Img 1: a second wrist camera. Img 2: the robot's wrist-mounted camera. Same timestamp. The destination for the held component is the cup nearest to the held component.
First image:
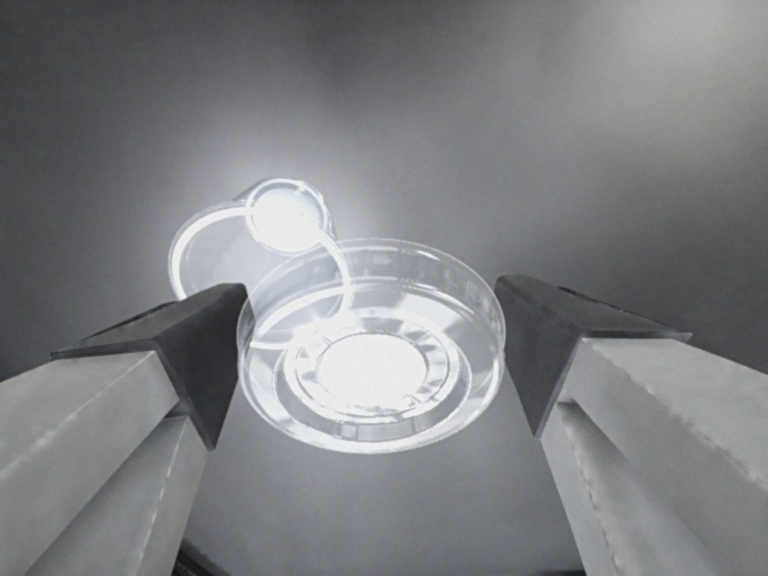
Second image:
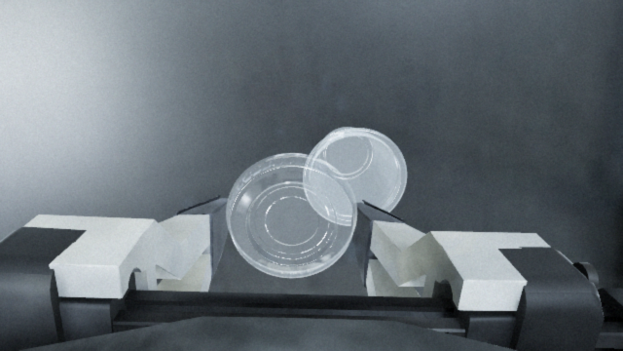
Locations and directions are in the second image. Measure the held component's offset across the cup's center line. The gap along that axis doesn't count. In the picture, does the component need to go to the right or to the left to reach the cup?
It needs to go to the right.

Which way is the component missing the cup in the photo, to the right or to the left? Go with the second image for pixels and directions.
It's missing it to the left.

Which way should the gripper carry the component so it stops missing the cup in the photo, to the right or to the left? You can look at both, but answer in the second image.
It should carry it to the right.
